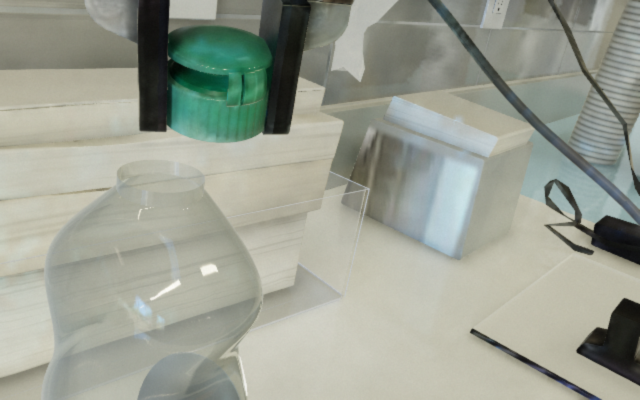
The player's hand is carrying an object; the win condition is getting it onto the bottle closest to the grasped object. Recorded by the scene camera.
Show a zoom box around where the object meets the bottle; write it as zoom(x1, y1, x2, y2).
zoom(40, 0, 360, 320)
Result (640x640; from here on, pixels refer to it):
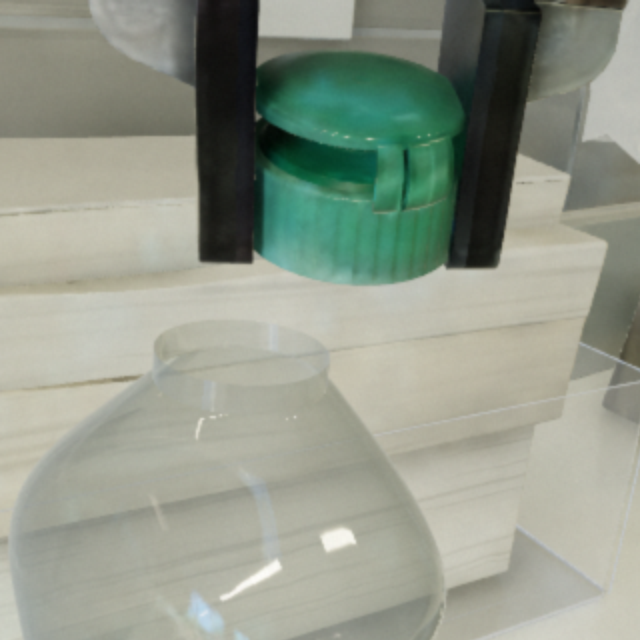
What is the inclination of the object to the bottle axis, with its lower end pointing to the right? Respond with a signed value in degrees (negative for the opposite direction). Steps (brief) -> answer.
Lower end at x=349, y=229
20 mm back along its center line: x=360, y=94
If it were straight, that would be at x=364, y=85
The difference has a component of 4.1 px to the left
At about 7.74 px/mm, that's 4.1 / 7.74 = 0.5 mm
Its back end leans asin(0.5 / 20) = 1° that way, so its lower end points to the right
Answer: +1
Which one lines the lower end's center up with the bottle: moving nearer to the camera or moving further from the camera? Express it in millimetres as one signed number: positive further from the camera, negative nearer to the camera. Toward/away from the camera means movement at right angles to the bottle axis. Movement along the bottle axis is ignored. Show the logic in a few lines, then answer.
Lower end at x=349, y=229, bottle at x=241, y=379
Gap along the axis ≈ 20.2 mm
Pushed straight on, it lands at x=336, y=362
Its miss has a component of 24.6 px further from the camera
Scale that way ≈ 2.77 px/mm
Offset = 24.6 / 2.77 = 8.9 mm
Answer: -8.9
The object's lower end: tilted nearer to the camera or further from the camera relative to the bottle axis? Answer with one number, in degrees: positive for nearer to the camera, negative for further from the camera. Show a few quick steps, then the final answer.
If it were straight, the object would be seen about 74° from end-on
It's seen about 61° from end-on
Its back end leans 74 - 61 = 13° nearer to the camera, so its lower end points further from the camera
Answer: -13
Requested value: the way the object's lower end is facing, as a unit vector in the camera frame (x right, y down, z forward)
[-0.17, 0.79, 0.58]
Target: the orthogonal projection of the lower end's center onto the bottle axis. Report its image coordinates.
x=251, y=238
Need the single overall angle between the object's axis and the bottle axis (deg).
13°
